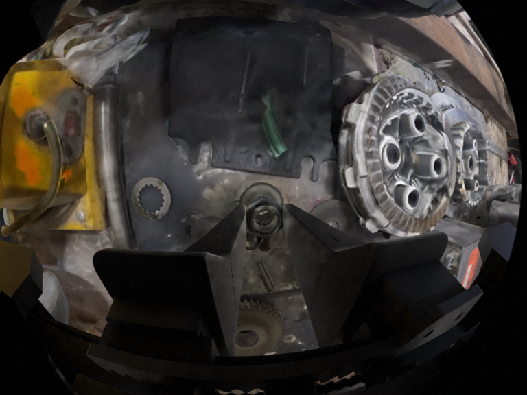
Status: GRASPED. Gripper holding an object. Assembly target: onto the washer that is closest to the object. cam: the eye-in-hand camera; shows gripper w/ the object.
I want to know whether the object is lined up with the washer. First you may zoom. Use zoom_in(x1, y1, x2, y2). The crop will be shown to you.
zoom_in(220, 150, 320, 250)
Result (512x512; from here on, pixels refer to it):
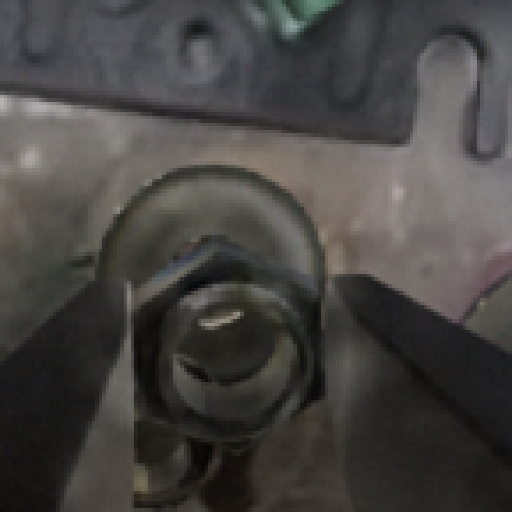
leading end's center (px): (224, 335)
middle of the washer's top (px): (213, 281)
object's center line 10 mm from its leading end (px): (231, 368)
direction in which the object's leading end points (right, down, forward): [-0.08, -0.26, 0.96]
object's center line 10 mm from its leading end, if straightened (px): (241, 356)
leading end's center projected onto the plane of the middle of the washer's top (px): (202, 307)
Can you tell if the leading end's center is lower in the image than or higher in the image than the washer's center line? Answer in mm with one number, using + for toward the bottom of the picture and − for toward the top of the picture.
3
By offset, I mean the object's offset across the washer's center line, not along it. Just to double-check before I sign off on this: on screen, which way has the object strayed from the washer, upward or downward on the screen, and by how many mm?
Downward, 3 mm
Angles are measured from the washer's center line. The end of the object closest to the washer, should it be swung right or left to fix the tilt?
It should be swung left.
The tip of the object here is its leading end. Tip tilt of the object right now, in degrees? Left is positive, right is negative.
-5°
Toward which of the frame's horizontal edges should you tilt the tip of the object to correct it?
Toward the bottom edge
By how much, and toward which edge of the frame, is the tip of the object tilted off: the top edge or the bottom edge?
7° toward the top edge
